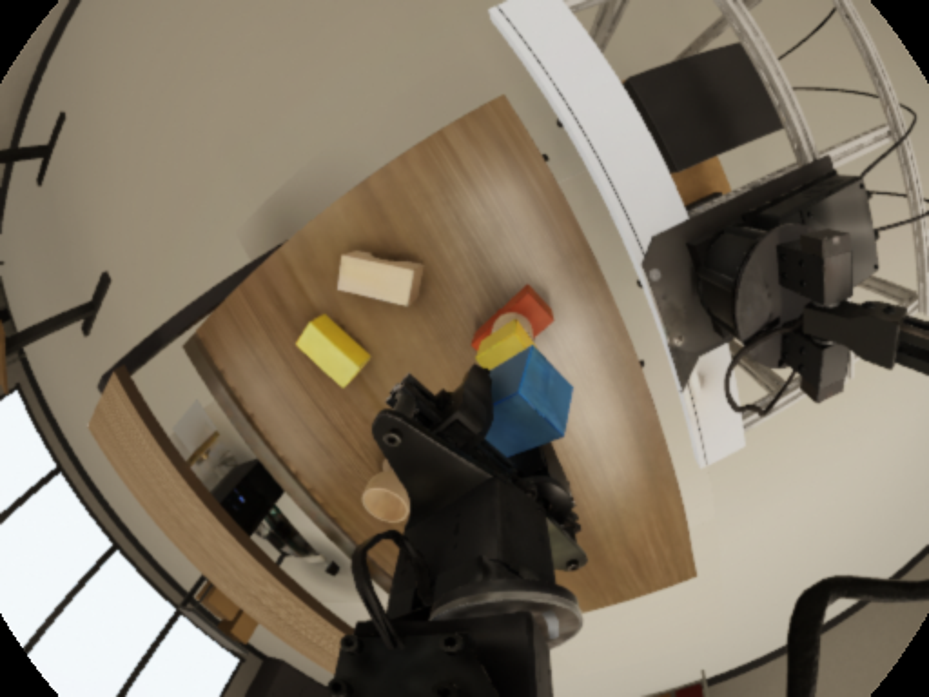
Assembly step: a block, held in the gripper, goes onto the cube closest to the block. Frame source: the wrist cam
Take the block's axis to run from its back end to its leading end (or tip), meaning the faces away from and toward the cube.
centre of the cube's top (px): [508, 364]
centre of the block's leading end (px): [507, 391]
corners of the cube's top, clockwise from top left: [473, 358], [514, 331], [542, 369], [502, 394]
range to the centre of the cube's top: 22.1 cm
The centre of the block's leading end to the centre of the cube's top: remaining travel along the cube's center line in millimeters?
Can't tell exactly from this far: roughly 34 to 57 mm. A closer look would settle it.
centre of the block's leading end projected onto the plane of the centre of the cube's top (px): [510, 360]
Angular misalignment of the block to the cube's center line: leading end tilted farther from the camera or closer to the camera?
closer
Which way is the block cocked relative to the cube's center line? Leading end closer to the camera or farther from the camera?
closer
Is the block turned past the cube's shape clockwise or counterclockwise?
counterclockwise
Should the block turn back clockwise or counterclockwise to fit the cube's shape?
clockwise
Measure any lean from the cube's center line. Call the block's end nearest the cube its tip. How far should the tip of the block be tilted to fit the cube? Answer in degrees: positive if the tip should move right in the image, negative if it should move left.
-9.8°
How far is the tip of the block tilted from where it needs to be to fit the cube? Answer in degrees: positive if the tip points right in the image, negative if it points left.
+9.8°
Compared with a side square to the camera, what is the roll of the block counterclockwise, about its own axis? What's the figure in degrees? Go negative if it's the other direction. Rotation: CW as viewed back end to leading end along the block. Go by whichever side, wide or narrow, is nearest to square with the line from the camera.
-32.4
